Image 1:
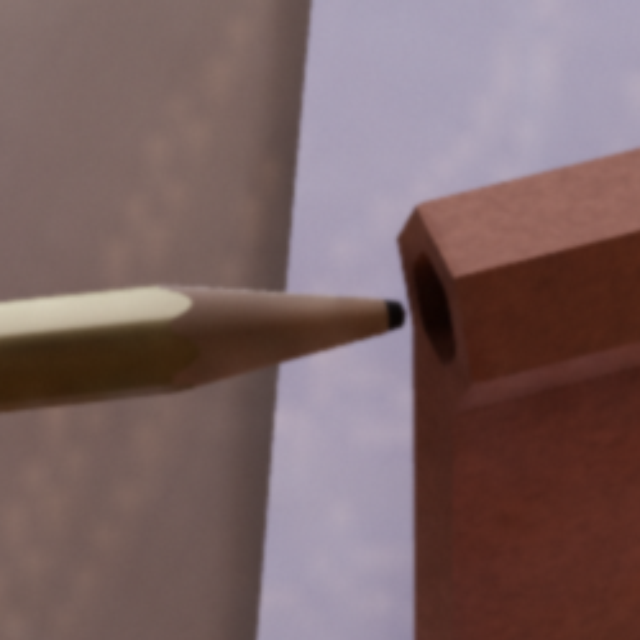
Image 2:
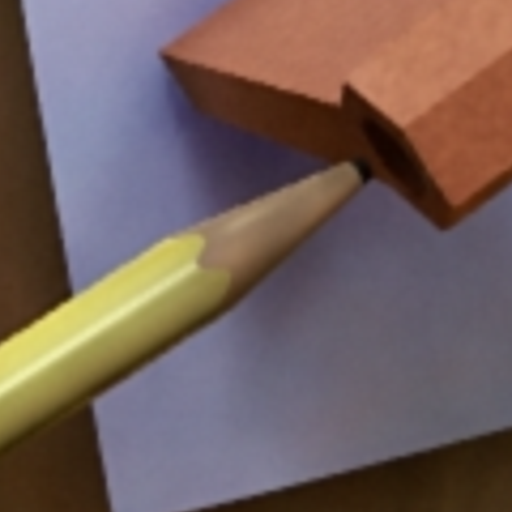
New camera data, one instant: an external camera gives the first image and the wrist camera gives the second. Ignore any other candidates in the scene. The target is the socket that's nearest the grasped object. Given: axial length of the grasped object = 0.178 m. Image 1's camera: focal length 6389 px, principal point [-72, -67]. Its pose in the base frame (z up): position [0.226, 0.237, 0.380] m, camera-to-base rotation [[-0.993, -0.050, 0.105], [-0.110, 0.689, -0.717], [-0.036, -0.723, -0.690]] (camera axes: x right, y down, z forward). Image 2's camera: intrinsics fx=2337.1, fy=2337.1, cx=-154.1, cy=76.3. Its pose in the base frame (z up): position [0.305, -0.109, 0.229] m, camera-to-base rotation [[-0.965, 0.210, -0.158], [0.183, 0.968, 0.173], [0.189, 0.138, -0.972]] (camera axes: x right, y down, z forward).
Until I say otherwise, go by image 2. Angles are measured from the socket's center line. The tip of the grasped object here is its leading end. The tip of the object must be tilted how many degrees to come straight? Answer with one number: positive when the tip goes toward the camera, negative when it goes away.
+7.1°
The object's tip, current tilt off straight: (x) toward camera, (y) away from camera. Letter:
y
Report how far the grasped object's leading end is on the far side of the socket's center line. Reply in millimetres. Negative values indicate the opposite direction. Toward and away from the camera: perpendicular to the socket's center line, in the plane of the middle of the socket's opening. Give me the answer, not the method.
0.0
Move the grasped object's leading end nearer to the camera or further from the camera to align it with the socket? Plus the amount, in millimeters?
0.0 mm
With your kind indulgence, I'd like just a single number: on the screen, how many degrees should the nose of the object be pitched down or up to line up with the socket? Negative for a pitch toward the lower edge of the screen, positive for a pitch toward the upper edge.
+3.0°
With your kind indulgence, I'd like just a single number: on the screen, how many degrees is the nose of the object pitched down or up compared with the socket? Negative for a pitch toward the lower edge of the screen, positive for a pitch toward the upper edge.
-3.0°
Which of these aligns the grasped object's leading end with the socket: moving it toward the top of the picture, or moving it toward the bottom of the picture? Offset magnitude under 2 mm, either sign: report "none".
none
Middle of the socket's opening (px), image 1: [434, 309]
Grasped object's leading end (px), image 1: [406, 313]
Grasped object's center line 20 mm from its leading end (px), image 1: [122, 344]
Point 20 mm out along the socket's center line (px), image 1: [157, 380]
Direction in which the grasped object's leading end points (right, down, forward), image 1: [0.98, -0.09, 0.19]
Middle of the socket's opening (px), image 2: [393, 156]
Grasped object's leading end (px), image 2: [370, 164]
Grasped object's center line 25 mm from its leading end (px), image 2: [110, 332]
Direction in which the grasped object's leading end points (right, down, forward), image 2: [0.84, -0.51, 0.19]
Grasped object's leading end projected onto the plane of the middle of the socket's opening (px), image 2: [388, 150]
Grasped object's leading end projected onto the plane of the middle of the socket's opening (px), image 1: [431, 307]
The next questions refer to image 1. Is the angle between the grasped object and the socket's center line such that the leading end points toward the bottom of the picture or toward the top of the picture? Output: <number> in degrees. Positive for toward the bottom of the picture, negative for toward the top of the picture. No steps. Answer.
+7.7
